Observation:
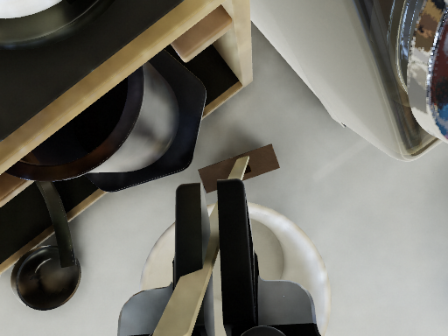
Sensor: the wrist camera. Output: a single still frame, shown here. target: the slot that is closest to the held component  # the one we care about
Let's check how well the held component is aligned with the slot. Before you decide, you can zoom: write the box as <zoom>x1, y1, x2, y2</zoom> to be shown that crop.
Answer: <zoom>210, 90, 310, 190</zoom>
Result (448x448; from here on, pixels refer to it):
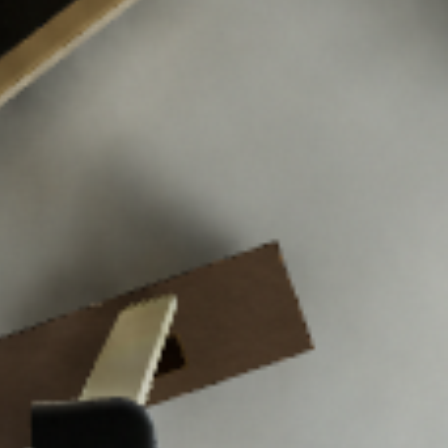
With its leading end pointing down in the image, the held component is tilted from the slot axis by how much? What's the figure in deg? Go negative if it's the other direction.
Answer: -10
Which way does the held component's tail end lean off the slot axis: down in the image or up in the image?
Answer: Down
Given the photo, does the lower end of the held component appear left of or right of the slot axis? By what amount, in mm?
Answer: 0.7 mm right
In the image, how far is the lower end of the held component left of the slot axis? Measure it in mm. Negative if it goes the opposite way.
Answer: -0.7
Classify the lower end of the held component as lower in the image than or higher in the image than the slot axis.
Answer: Higher
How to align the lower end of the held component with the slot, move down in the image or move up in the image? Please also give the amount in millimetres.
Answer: 6.9 mm down
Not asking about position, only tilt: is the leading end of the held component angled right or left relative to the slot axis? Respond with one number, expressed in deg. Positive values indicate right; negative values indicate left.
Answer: 2
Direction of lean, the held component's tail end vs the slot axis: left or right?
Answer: Left
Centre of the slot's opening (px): [145, 362]
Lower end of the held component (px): [150, 305]
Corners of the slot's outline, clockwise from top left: [102, 358], [176, 333], [187, 365], [114, 391]
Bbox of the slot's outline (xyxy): [102, 333, 187, 391]
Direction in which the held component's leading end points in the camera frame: [0.09, -0.16, 0.98]
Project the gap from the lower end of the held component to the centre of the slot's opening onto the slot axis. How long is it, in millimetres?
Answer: Can't tell exactly from nearly end-on: about 0 to 17 mm. A look from the side would settle it.
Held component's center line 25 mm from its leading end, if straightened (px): [147, 299]
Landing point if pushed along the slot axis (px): [150, 305]
